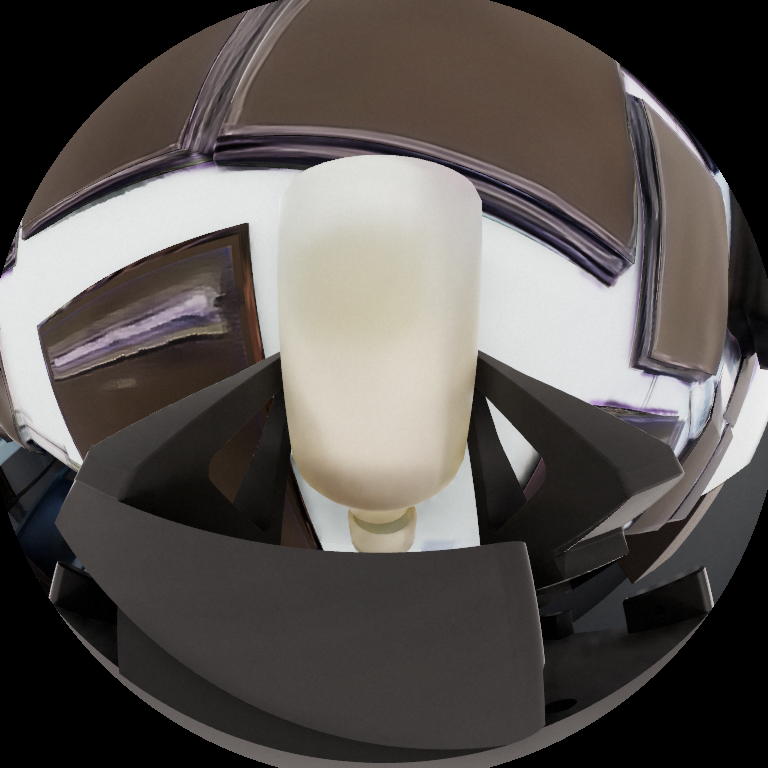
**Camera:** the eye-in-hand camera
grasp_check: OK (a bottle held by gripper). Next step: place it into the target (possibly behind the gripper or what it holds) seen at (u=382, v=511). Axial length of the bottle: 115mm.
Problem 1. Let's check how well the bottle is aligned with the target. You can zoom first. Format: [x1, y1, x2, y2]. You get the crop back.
[290, 270, 620, 600]
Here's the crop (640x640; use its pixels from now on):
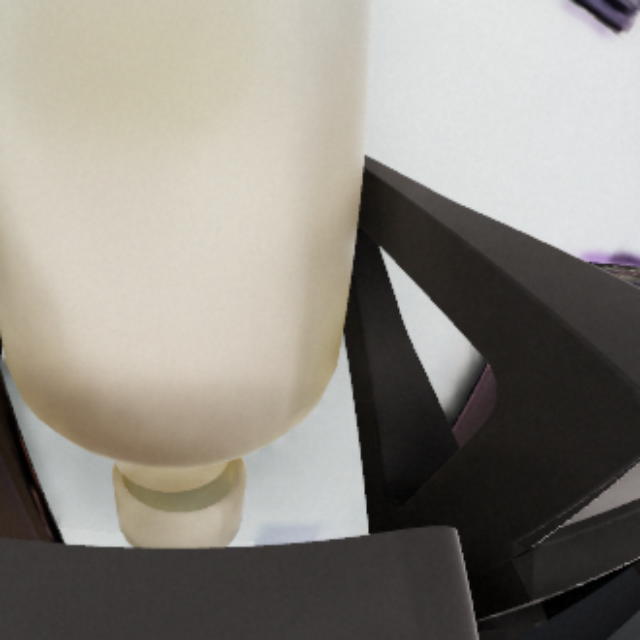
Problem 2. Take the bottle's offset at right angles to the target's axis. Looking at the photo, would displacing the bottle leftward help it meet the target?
No
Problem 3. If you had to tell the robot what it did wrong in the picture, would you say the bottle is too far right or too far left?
I'd say it's too far left.
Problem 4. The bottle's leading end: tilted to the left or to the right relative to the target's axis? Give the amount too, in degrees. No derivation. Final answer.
left, 0.7°
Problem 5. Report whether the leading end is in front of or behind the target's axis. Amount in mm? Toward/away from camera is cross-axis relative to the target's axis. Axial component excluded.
behind, 0.2 mm
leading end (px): (171, 448)
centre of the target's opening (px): (179, 467)
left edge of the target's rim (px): (120, 467)
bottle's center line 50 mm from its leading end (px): (172, 236)
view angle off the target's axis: 42.7°
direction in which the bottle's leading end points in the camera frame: [-0.01, 0.94, 0.34]
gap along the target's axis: 6.0 mm
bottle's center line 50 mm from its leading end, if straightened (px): (168, 238)
